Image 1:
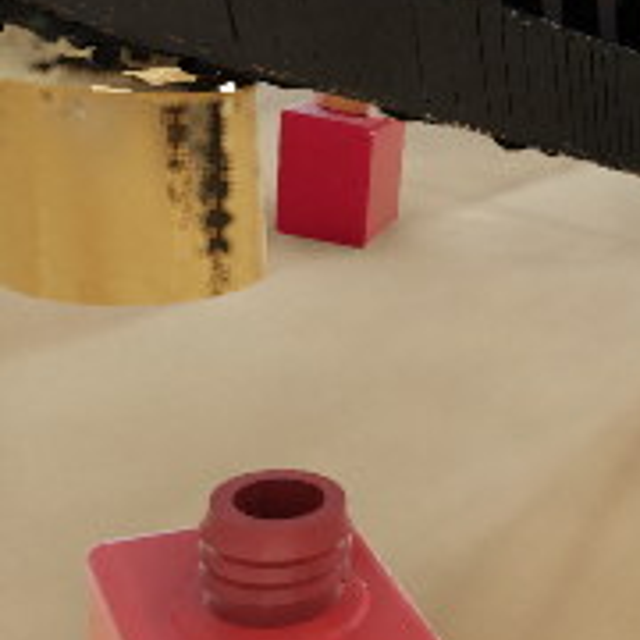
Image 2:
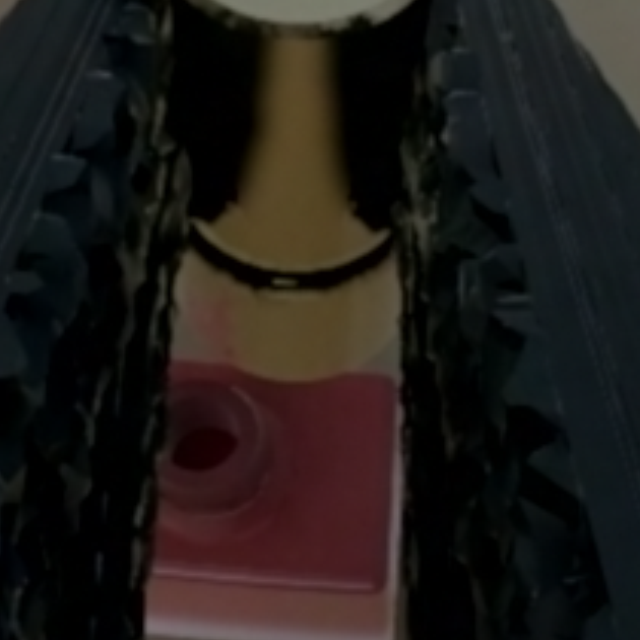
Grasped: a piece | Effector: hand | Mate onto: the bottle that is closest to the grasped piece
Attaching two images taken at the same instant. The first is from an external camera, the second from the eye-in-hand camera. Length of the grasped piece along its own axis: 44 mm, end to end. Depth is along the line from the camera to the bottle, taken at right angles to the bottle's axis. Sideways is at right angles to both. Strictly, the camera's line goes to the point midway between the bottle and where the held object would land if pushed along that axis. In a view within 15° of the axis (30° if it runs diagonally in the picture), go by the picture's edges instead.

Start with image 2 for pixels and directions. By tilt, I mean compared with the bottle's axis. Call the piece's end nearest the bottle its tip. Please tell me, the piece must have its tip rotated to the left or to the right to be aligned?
To the right.

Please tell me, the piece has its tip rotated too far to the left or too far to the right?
Too far to the left.

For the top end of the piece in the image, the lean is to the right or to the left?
right

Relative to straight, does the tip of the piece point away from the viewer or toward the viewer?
toward

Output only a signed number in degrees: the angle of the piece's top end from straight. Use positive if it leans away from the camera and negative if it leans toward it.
3

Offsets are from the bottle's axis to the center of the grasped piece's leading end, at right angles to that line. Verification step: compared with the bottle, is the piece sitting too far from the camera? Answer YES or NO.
YES

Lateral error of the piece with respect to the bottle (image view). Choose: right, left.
Right
